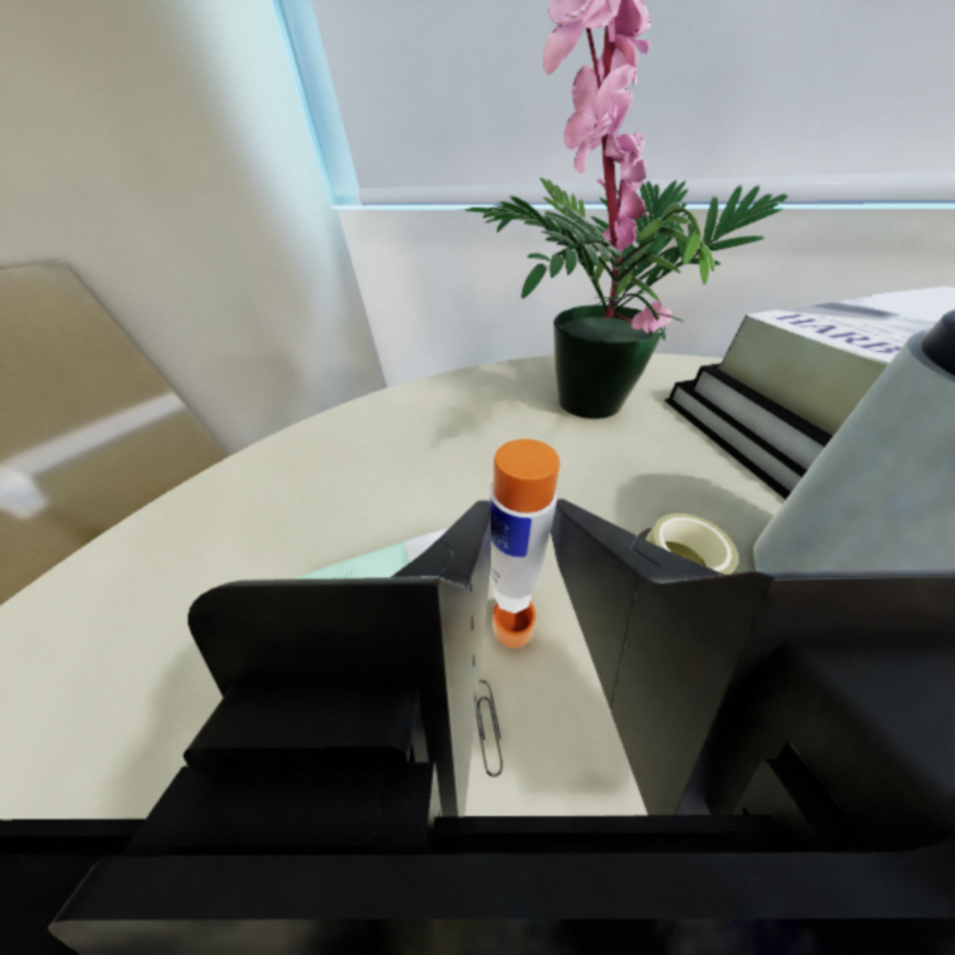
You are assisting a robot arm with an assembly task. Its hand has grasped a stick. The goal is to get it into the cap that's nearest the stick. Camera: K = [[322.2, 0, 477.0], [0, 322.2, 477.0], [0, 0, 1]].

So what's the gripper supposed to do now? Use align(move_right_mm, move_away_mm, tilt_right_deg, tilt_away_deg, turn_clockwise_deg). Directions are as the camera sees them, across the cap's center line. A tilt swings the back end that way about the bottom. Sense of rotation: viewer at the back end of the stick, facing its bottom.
align(1.6, 2.4, -1, -2, 0)

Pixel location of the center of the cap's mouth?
[514, 613]

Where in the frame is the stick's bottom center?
[512, 594]

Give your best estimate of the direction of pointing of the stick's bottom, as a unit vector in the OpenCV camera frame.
[0.02, 0.73, 0.68]

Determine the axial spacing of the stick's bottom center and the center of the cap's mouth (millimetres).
25.4 mm

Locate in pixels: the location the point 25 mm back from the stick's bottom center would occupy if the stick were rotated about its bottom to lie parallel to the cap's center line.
[515, 564]

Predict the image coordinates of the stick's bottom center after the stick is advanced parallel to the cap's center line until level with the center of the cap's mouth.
[510, 617]
